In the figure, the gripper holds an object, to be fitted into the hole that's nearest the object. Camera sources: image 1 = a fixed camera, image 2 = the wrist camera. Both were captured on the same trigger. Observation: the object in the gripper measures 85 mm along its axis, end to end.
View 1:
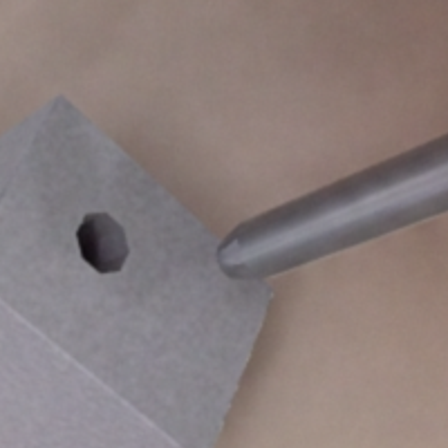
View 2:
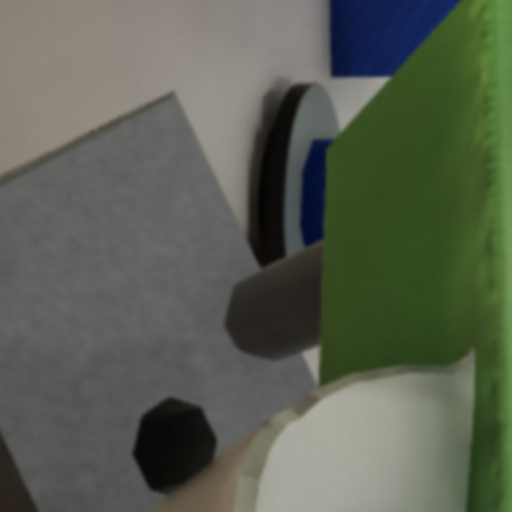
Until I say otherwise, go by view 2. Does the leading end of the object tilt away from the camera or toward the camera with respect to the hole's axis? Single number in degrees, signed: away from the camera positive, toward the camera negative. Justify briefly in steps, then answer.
If it were straight, the object would be seen about 34° from end-on
It's seen about 24° from end-on
Its back end leans 34 - 24 = 10° toward the camera, so its leading end points away from the camera
=> 10
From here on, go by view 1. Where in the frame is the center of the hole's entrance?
(103, 242)
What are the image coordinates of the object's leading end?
(226, 261)
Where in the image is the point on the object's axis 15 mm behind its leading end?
(323, 223)
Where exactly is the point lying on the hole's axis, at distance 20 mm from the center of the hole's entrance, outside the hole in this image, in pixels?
(194, 201)
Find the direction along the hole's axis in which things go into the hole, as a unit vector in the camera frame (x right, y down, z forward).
[-0.51, 0.23, 0.83]
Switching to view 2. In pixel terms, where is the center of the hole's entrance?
(175, 447)
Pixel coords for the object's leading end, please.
(248, 323)
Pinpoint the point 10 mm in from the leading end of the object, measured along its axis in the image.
(290, 305)
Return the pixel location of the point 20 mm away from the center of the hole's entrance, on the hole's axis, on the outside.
(286, 422)
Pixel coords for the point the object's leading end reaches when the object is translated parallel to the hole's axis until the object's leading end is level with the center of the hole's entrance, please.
(151, 352)
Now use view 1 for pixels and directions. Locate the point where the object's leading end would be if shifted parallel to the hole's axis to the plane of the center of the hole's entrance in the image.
(141, 292)
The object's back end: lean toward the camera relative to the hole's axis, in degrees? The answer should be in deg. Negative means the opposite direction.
-11
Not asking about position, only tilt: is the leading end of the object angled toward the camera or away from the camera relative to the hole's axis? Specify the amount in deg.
11 degrees toward
